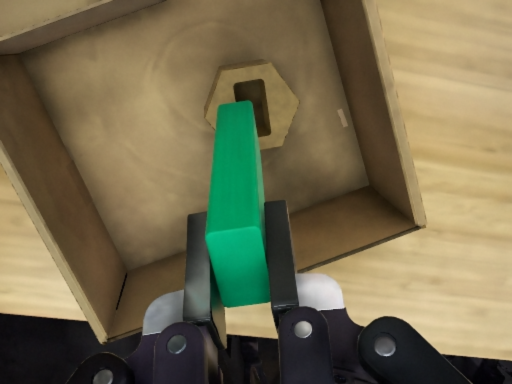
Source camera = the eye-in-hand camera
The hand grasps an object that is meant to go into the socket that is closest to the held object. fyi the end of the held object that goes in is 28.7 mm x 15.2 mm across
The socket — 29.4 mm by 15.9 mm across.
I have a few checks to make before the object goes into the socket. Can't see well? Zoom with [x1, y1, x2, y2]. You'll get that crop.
[140, 10, 390, 260]
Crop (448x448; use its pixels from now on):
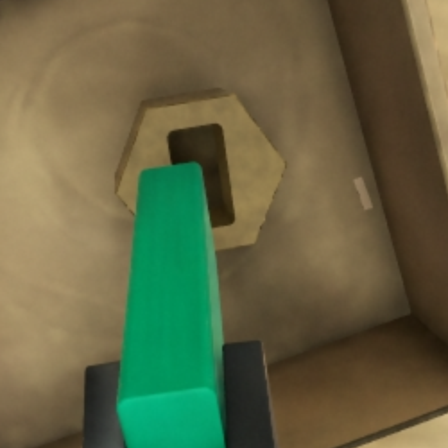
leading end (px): (178, 219)
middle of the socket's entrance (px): (201, 178)
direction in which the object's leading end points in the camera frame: [-0.03, -0.54, 0.84]
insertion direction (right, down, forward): [-0.11, -0.32, 0.94]
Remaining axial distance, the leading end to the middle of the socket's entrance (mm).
Can't tell exactly from nearly end-on: about 18 to 43 mm. A side view would settle it.
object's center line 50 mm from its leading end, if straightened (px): (198, 271)
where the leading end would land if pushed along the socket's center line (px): (169, 195)
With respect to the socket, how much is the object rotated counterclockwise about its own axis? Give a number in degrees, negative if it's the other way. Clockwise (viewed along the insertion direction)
1
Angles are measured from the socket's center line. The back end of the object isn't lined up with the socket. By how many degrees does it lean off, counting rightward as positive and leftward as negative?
-4°
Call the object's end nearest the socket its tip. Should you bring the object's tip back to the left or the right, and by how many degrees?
The left, 4°
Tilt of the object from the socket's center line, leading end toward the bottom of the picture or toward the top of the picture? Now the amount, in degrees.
up, 14 degrees
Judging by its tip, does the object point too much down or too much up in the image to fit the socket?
up
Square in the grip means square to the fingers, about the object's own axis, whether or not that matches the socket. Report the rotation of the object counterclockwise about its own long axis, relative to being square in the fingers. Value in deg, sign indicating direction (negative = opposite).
0
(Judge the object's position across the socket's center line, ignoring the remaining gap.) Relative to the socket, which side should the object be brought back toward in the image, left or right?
Right
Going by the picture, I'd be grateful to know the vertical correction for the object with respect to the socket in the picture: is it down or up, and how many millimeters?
Up, 4.5 mm
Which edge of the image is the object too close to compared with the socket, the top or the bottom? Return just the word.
bottom
